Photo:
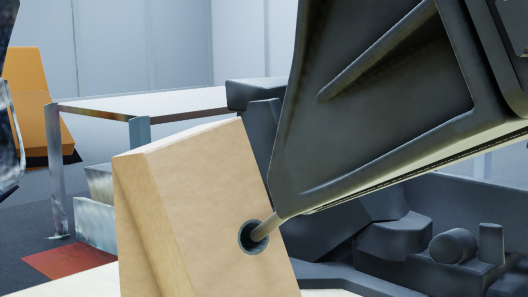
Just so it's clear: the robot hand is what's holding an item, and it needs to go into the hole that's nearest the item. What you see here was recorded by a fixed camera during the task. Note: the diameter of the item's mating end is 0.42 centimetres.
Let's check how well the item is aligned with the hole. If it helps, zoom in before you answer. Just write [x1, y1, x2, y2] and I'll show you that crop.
[210, 187, 320, 297]
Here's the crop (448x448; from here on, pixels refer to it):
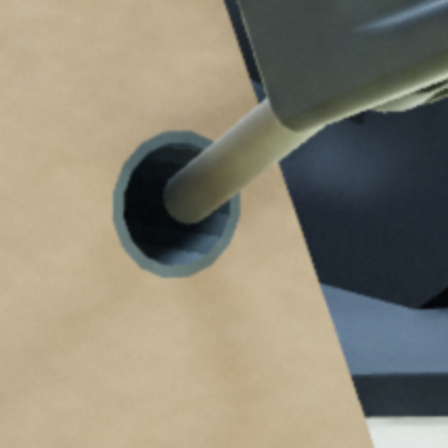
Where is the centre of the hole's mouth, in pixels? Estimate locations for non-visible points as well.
[177, 204]
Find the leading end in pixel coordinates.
[183, 201]
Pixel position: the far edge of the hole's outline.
[230, 211]
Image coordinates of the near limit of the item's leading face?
[159, 199]
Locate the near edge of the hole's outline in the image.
[123, 196]
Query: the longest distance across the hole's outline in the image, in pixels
125 px
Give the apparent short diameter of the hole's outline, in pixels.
106 px
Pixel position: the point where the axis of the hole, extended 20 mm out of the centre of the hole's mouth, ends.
[302, 222]
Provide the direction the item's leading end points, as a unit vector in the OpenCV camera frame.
[-0.33, 0.38, 0.86]
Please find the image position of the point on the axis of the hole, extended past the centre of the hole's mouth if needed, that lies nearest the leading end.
[184, 205]
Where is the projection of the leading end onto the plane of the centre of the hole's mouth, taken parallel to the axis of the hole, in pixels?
[177, 200]
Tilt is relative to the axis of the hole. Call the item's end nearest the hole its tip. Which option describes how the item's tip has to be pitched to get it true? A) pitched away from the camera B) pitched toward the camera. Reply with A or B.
B
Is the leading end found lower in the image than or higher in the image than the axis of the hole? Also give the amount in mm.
0 mm
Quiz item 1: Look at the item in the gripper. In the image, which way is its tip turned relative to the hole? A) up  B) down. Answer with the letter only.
B
